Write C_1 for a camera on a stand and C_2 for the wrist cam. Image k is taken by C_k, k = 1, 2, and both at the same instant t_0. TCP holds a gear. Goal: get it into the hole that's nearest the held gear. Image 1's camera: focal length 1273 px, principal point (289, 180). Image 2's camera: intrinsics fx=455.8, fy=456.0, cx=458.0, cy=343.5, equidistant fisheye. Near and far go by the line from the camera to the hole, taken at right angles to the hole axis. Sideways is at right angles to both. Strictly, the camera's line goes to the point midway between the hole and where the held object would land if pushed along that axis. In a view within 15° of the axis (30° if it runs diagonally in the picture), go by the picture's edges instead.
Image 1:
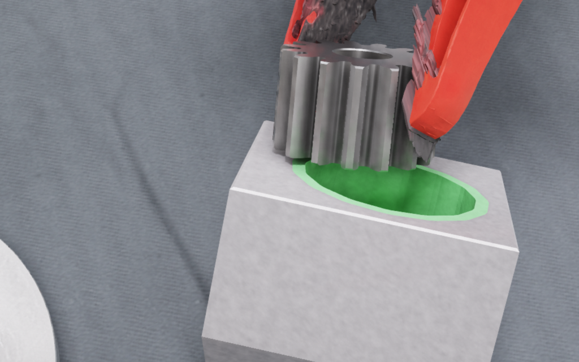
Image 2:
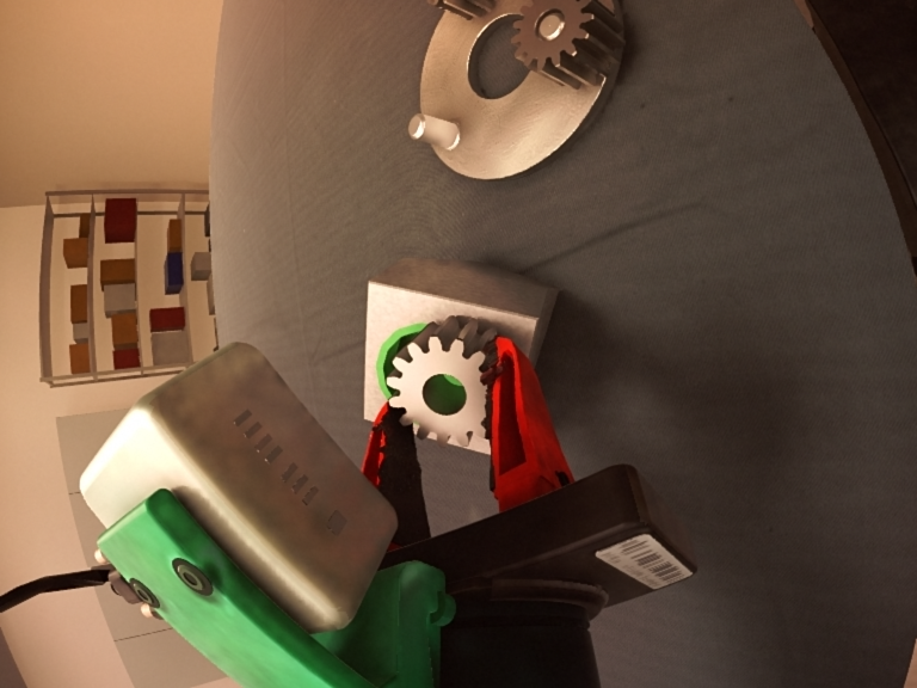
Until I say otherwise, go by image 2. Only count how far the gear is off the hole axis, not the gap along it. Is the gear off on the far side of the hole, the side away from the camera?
No

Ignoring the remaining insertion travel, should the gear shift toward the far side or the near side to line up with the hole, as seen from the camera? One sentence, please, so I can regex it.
It should shift toward the far side.

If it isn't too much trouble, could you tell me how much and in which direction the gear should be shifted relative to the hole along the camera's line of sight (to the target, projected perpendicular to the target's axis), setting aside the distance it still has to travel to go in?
14.3 mm away from the camera

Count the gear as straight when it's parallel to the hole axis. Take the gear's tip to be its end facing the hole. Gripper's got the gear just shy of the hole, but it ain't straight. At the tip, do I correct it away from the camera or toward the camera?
Toward

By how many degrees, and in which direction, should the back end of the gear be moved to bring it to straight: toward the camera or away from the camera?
6.5°, away from the camera

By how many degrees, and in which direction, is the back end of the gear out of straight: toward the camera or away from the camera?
6.5°, toward the camera

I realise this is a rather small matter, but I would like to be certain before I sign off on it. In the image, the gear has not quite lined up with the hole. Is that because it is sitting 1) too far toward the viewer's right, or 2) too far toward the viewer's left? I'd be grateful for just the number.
1

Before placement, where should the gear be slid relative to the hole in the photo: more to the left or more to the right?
It should be slid more to the left.

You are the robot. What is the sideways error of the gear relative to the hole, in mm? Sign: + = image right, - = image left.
+6.9 mm
